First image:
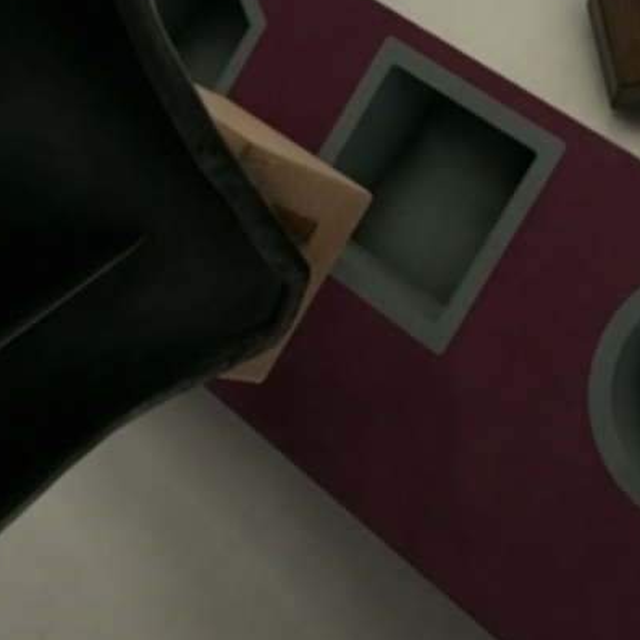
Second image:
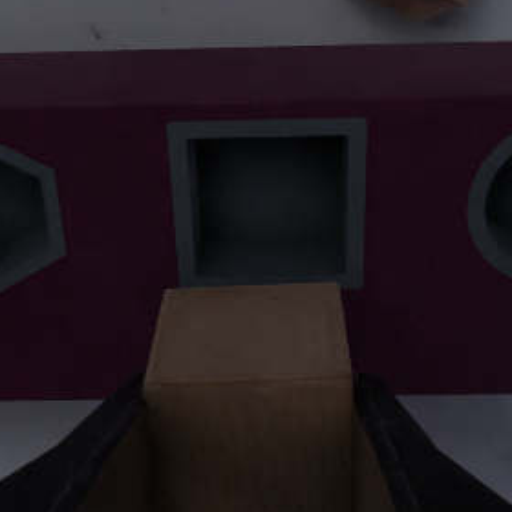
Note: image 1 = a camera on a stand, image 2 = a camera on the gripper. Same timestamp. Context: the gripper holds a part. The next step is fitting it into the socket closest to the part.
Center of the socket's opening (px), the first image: (413, 189)
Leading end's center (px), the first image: (244, 236)
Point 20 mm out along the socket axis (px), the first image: (347, 165)
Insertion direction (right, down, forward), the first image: [0.42, 0.18, 0.89]
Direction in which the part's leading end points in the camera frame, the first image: [0.40, 0.22, 0.89]
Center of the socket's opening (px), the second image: (268, 209)
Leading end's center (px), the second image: (255, 357)
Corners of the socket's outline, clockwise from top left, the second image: (185, 138), (348, 135), (346, 274), (195, 277)
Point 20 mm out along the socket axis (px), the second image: (268, 257)
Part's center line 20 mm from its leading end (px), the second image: (253, 425)
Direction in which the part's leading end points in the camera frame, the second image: [0.01, -0.41, 0.91]
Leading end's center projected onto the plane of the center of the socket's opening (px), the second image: (258, 274)
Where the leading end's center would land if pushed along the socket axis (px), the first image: (354, 263)
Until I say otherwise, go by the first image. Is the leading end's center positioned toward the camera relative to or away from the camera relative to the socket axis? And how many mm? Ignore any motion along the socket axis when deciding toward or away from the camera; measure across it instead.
Away, 6.6 mm
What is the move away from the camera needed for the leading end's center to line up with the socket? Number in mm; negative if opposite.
-6.6
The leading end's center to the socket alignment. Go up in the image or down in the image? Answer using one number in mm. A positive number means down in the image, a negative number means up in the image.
-13.9
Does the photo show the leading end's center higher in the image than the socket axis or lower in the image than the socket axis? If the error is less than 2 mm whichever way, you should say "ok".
Lower
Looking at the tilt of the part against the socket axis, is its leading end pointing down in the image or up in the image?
Down
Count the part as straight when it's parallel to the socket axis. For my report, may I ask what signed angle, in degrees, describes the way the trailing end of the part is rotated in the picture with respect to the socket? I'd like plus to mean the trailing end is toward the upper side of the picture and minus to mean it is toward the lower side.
+2.4°
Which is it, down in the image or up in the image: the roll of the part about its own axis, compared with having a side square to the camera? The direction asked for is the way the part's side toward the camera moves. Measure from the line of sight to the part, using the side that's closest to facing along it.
Down
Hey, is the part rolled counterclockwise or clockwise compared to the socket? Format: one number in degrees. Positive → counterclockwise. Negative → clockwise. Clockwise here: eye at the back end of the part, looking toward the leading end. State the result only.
1.3
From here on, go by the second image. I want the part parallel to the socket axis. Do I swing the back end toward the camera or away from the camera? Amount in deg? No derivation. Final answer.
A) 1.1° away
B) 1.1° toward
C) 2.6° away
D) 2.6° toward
C
